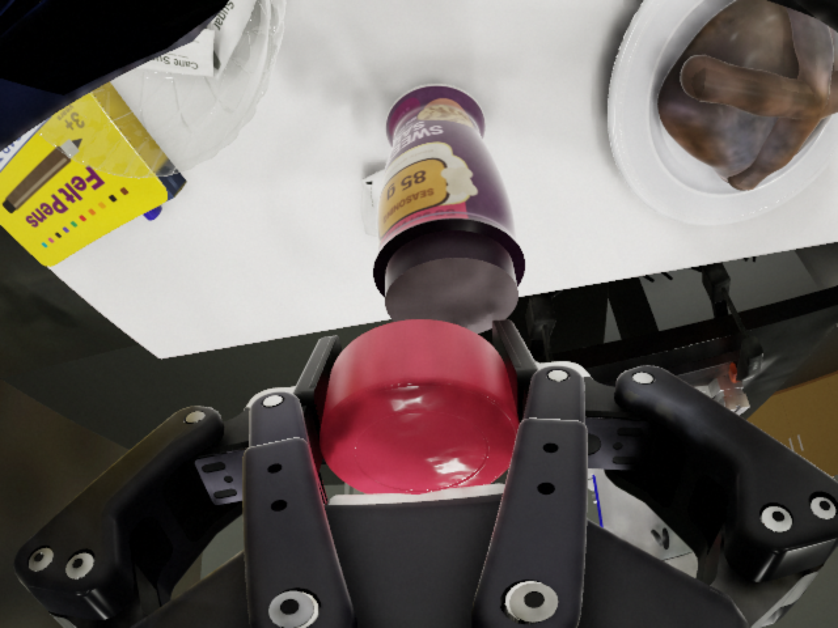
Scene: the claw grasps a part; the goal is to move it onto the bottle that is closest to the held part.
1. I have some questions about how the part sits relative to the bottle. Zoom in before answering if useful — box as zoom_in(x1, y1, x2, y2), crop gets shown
zoom_in(210, 180, 560, 530)
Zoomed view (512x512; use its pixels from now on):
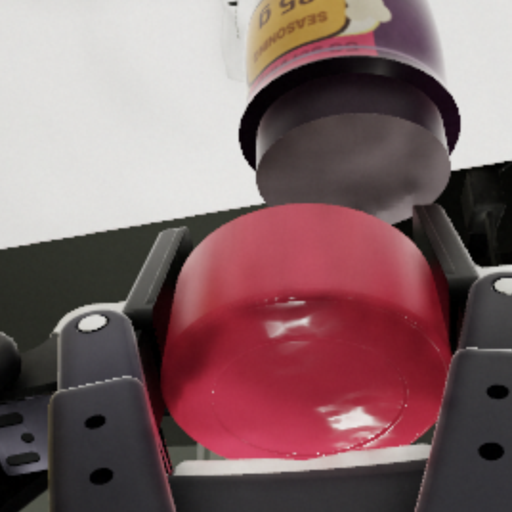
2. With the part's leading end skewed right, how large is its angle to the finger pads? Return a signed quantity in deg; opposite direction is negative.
0
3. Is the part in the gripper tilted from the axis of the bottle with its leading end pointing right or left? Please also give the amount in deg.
1° left
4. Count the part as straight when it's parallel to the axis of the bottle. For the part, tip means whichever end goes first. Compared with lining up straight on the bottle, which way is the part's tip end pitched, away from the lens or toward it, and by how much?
Away from the lens, 21°
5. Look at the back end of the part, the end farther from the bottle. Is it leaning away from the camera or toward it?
Toward it
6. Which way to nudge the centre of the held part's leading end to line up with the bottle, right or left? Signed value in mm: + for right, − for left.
11.0
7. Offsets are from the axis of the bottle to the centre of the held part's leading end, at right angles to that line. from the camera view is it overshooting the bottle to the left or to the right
to the left
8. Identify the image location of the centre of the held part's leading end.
(305, 310)
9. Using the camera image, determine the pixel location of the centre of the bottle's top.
(354, 179)
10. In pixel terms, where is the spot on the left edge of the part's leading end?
(177, 316)
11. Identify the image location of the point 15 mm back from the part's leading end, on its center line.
(307, 370)
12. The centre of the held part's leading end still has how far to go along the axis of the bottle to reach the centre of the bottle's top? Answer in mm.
29.6 mm
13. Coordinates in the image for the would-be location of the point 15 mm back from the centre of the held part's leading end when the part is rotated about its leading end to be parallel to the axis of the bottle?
(307, 385)
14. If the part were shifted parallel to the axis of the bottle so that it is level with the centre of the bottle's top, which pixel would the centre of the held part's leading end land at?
(302, 183)
